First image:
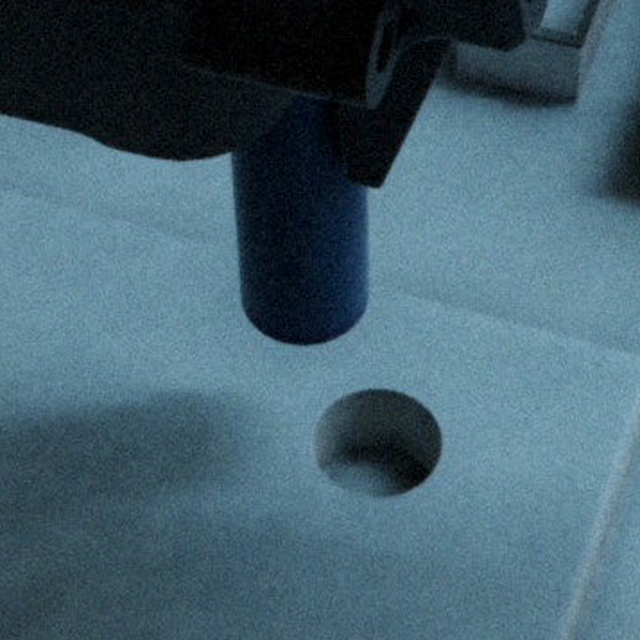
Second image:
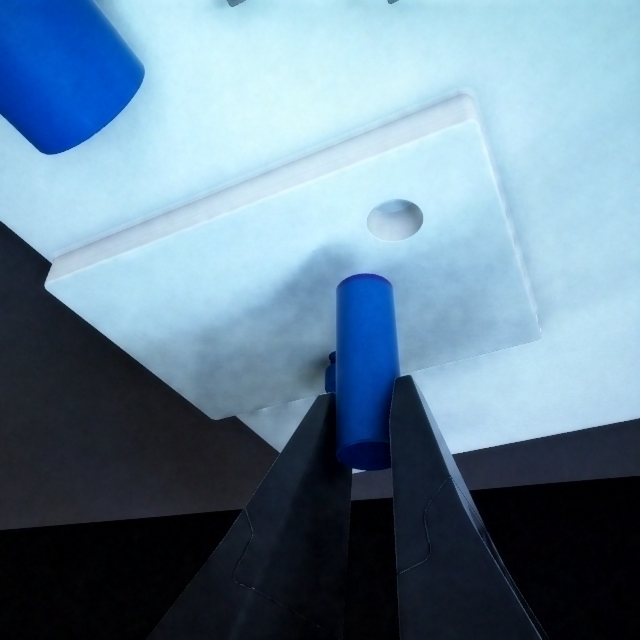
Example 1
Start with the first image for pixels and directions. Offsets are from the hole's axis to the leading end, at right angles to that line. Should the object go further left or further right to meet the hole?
right
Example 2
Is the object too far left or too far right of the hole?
left
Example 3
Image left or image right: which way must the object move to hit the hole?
Image right
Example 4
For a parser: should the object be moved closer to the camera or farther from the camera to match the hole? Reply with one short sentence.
It should be moved closer to the camera.
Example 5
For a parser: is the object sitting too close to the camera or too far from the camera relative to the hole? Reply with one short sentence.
It is too far from the camera.
